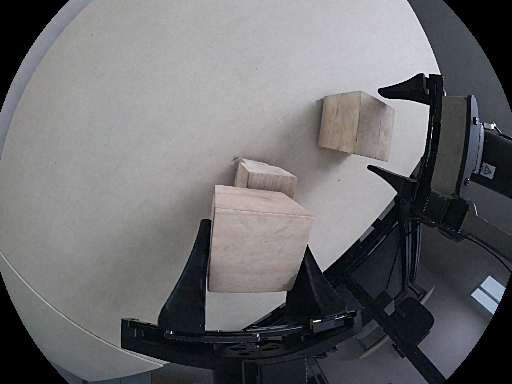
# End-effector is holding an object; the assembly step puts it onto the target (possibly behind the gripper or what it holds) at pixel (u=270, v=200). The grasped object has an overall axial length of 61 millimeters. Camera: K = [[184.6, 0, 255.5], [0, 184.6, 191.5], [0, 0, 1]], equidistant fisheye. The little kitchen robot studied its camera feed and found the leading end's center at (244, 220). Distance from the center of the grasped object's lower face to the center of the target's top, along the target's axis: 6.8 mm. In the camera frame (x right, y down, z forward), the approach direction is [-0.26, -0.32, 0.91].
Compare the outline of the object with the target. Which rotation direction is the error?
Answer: Clockwise

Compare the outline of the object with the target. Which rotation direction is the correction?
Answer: Counterclockwise

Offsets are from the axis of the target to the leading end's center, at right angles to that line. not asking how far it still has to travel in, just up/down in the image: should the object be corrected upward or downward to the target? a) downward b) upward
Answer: b

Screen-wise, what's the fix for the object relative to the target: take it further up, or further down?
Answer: Take it further up on the screen.

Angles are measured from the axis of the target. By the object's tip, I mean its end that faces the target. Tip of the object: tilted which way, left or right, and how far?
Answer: 2.6° to the right

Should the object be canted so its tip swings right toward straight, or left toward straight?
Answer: Left

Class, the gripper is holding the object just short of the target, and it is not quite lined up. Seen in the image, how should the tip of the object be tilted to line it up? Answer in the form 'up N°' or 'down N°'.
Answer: up 5.4°

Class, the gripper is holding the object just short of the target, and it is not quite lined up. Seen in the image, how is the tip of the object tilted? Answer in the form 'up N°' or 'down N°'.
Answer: down 5.4°

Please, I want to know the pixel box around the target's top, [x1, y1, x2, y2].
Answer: [241, 172, 298, 224]

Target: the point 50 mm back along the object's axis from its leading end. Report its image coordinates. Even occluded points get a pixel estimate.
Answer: (256, 249)

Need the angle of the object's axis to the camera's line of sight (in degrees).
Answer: 24.4 deg

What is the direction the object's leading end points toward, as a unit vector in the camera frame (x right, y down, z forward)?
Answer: [-0.21, -0.24, 0.95]

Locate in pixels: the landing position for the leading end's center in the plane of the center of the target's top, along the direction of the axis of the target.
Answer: (242, 217)

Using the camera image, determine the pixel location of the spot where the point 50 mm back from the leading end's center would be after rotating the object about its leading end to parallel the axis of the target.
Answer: (259, 254)
